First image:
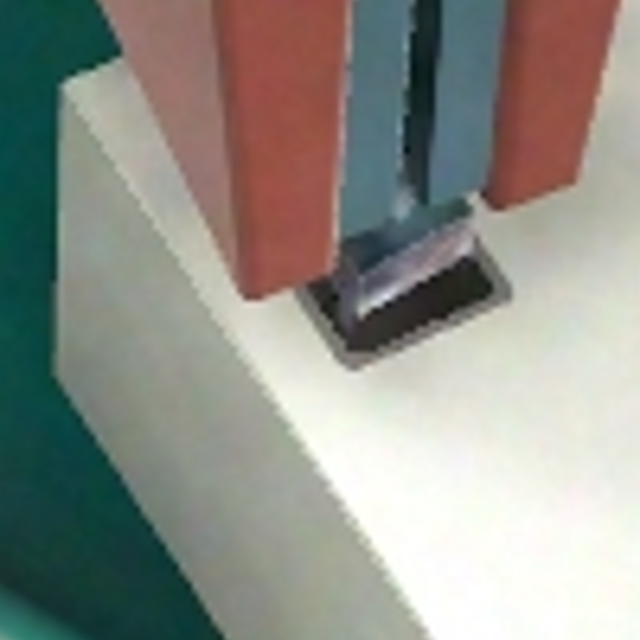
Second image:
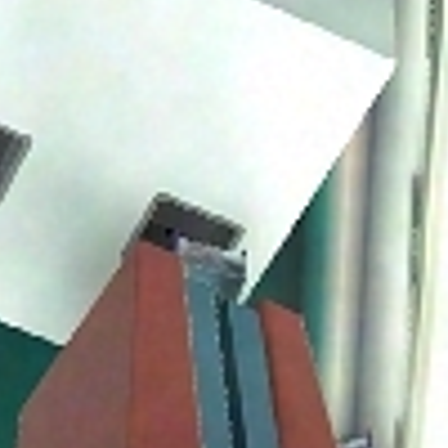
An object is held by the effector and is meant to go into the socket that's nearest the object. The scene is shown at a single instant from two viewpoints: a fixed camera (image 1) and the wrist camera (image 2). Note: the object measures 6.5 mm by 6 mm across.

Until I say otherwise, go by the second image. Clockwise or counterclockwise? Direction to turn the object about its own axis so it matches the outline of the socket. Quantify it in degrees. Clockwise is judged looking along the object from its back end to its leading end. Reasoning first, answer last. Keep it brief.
Across its leading end, its midline runs from [164, 252] to [234, 274]
Matched to the socket, that would run from [165, 250] to [233, 276]
So it's rolled about 5° counterclockwise
So: Clockwise, 5°

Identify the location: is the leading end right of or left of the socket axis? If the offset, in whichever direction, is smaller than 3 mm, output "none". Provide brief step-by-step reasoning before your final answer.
Leading end at [199, 263], socket at [182, 242]
Gap along the axis ≈ 3.3 mm
Pushed straight in, it lands at [200, 241]
Its miss has a component of 17.8 px right
Scale that way ≈ 11.43 px/mm
Offset = 17.8 / 11.43 = 1.6 mm
So: none

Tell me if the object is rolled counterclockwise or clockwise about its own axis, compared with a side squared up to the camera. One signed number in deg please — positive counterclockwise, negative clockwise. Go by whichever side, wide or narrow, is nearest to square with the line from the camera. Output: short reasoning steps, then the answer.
Across its leading end, its midline runs from [164, 252] to [234, 274]
Square to the camera, that would run from [161, 264] to [237, 263]
So it's rolled about 21° clockwise
So: -21

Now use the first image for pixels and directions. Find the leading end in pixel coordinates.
[374, 253]

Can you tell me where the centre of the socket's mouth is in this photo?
[388, 268]

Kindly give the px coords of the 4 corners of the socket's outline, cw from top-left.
[277, 243], [422, 179], [499, 293], [353, 358]

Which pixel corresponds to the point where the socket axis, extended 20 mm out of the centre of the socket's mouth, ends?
[404, 7]

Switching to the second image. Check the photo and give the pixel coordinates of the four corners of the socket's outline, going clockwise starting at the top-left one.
[161, 198], [238, 230], [203, 286], [128, 255]

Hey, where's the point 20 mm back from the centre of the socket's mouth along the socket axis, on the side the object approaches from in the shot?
[171, 390]

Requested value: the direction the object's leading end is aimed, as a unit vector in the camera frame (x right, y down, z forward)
[0.02, -0.55, 0.84]

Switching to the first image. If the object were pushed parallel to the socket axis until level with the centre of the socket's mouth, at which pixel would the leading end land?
[372, 295]

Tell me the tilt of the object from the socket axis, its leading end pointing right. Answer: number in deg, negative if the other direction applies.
0

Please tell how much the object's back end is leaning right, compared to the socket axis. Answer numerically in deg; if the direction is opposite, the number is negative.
0
